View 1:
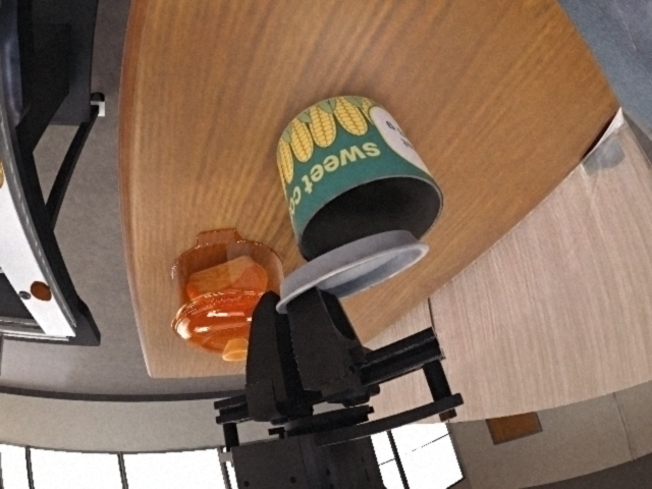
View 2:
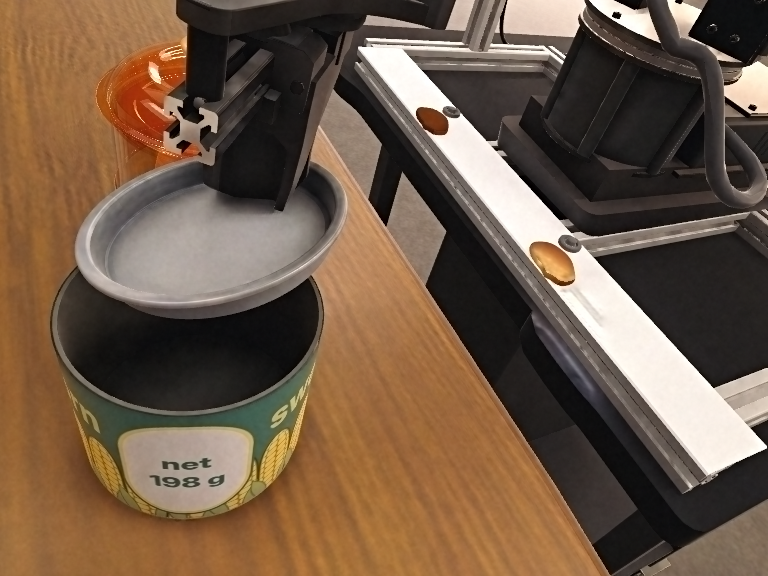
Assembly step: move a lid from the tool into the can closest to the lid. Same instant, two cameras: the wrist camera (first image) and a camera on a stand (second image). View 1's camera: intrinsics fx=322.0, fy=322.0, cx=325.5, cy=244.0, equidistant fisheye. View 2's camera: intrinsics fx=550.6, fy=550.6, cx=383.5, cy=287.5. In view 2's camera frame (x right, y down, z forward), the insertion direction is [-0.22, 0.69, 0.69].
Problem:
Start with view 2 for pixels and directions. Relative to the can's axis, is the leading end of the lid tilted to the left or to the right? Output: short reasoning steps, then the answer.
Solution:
Leading end at (223, 240)
10 mm back along its center line: (213, 207)
If it were straight, that would be at (224, 209)
The difference has a component of 10.2 px to the left
At about 4.17 px/mm, that's 10.2 / 4.17 = 2.4 mm
Its tail end leans asin(2.4 / 10) = 14° that way, so its leading end points to the right
=> Right

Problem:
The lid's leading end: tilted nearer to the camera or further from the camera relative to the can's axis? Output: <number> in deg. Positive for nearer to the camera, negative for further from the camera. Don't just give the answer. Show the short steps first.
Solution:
If it were straight, the lid would be seen about 49° from end-on
It's seen about 56° from end-on
Its tail end leans 56 - 49 = 7° further from the camera, so its leading end points nearer to the camera
=> 7

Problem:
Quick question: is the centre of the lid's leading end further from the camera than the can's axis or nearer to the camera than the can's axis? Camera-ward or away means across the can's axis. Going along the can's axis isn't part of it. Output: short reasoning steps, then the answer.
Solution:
View 2: leading end at (223, 240), can at (197, 305)
View 1: leading end at (347, 264), can at (373, 229)
Let g be the gap along the axis, d the offset away from view 2's camera, and s the offset to the right in view 2
s ≈ 6.4 mm
In view 2 it looks 17.1 mm out along the axis: 0.67 g + 0.74 d - 0.02 s = 17.1
In view 1 it looks -15.7 mm across the axis (right is positive): -0.85 d - 0.52 s = -15.7
Solving: g = 9.6 mm, d = 14.6 mm
=> Further
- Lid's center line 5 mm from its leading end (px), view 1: (351, 275)
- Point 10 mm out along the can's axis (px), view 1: (381, 248)
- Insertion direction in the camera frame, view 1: [-0.25, -0.81, 0.53]
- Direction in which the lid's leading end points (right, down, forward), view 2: [0.04, 0.75, 0.67]
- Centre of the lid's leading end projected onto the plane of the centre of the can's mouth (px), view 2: (222, 266)
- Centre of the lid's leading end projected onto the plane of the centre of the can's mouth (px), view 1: (340, 245)

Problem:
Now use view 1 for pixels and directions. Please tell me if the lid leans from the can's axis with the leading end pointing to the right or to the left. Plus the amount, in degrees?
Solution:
3 deg left

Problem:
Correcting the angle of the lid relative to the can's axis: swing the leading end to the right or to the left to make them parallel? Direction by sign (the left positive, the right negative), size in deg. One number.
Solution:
-3

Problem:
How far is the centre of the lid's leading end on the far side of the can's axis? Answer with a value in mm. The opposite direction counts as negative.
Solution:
3.2

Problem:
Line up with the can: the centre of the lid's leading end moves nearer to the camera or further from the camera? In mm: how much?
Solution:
3.2 mm nearer
